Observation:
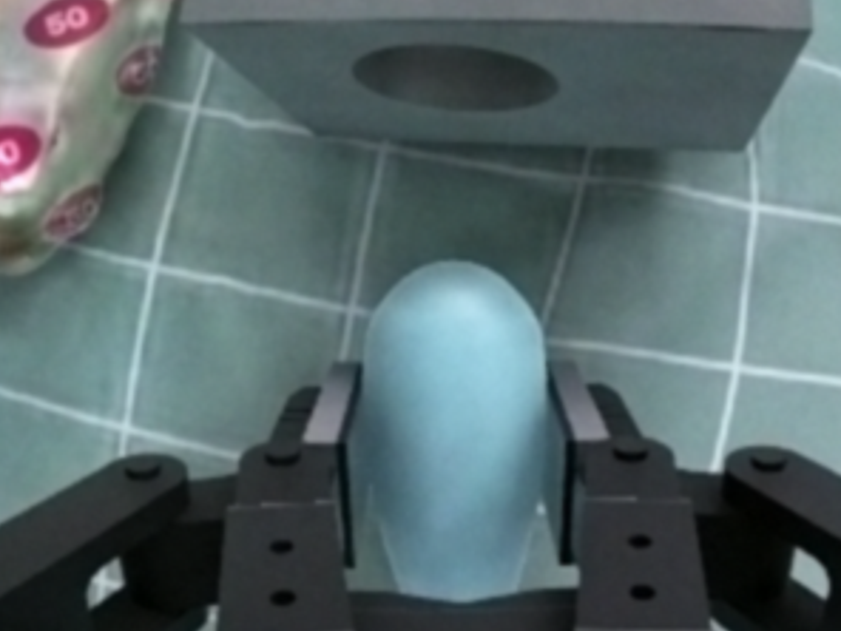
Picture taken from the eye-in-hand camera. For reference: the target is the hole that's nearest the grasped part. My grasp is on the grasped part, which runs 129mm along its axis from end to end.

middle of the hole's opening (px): (455, 81)
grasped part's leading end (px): (451, 261)
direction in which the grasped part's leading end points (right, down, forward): [-0.02, -0.99, 0.17]
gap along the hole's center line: 31.5 mm
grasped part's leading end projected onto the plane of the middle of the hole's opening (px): (466, 87)
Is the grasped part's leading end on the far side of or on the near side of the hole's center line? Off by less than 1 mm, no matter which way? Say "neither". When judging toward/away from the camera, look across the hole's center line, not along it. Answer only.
far side
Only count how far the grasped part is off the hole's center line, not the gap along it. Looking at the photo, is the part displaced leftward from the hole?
No
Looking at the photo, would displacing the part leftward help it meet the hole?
Yes
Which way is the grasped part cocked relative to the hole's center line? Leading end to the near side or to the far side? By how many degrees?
3 degrees to the near side
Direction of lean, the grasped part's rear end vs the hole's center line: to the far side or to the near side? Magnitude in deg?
3 degrees to the far side
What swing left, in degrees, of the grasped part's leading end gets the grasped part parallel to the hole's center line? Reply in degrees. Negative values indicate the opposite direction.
-6
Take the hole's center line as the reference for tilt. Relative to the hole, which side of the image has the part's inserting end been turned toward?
Left
